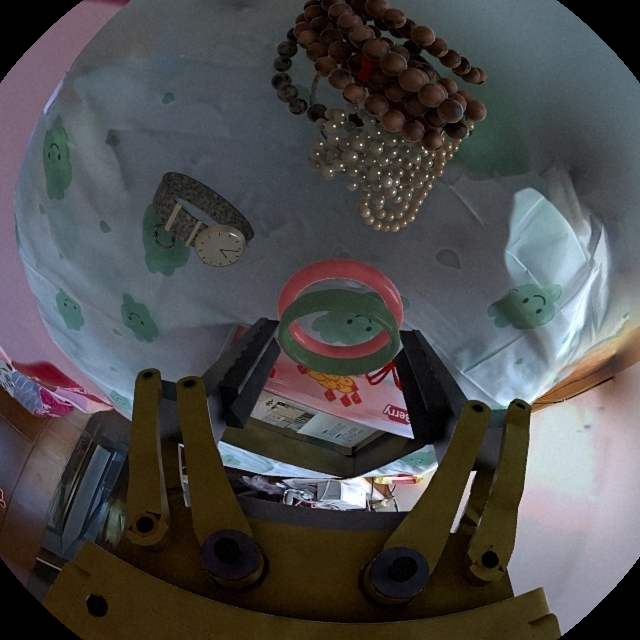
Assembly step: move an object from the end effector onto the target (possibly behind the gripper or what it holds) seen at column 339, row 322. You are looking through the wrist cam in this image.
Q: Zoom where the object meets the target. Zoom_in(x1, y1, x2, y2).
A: zoom_in(230, 210, 460, 440)
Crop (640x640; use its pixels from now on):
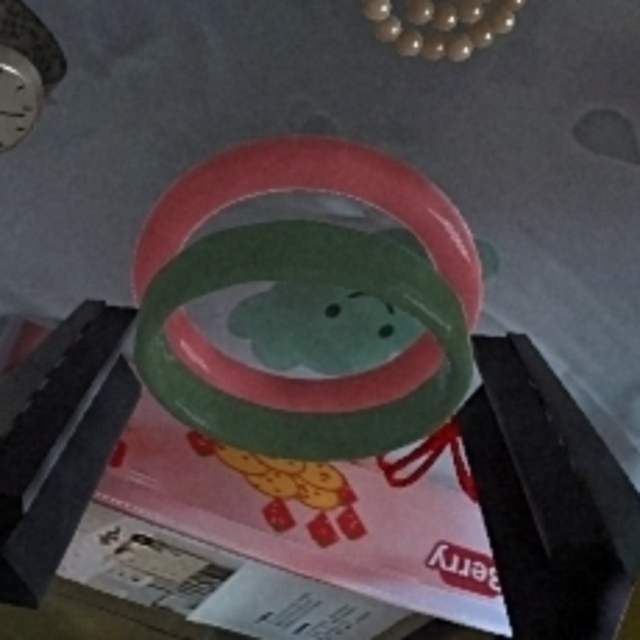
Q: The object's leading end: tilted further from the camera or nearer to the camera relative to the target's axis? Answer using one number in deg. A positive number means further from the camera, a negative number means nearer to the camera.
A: -10
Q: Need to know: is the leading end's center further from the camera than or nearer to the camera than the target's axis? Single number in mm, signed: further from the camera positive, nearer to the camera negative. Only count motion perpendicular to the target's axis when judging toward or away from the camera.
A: -10.5
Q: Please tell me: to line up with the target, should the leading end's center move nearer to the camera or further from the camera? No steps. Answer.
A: Further
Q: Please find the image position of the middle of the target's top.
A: [304, 313]
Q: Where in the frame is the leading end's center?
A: [304, 333]
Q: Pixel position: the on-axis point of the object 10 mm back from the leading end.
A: [300, 372]
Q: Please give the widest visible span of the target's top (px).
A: 343 px
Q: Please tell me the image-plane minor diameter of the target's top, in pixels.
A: 261 px
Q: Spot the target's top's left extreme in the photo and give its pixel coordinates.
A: [134, 297]
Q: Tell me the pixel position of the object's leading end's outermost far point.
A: [296, 417]
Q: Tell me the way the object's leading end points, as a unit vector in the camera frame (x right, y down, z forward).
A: [0.13, -0.77, 0.63]
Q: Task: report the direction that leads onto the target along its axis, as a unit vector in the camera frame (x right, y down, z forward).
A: [0.11, -0.65, 0.75]
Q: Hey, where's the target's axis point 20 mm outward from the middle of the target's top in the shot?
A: [298, 373]
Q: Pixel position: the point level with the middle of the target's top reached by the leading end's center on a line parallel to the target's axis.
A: [309, 279]
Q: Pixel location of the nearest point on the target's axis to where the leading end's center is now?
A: [299, 368]
